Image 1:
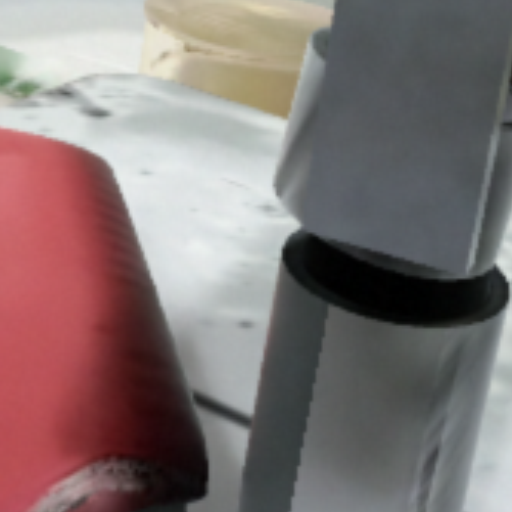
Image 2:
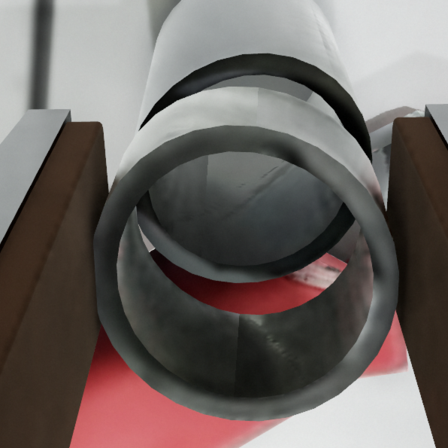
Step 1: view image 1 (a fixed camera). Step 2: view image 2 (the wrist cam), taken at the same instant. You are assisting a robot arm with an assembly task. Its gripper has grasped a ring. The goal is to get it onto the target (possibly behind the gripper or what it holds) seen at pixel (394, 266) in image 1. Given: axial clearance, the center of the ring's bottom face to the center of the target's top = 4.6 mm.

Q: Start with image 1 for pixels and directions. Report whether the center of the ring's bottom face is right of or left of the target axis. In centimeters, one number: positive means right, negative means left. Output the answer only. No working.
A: -0.18

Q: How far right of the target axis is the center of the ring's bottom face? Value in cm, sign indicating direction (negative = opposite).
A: -0.18

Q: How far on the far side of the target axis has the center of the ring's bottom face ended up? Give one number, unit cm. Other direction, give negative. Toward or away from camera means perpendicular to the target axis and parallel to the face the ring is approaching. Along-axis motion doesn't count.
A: 0.09

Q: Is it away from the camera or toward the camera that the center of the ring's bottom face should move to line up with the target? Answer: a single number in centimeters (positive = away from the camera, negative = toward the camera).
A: -0.09

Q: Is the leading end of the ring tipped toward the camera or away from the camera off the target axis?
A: Toward

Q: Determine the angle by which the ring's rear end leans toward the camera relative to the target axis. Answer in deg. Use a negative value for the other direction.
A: -2

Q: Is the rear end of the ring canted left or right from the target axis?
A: Right

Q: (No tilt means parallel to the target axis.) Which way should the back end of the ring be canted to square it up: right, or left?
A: It should be canted left.
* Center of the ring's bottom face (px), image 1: [385, 221]
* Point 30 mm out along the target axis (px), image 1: [439, 2]
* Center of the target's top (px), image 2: [250, 176]
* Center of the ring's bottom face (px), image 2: [247, 212]
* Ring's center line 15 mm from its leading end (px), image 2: [247, 264]
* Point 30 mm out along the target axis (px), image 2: [273, 329]
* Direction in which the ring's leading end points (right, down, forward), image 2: [0.02, -0.36, 0.93]
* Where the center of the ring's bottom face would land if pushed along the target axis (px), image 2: [245, 194]
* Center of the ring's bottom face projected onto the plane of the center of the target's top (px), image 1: [379, 259]

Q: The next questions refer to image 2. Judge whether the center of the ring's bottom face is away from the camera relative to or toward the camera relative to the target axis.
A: Away

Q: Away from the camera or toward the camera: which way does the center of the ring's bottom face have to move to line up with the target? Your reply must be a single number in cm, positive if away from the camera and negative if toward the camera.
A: -0.18
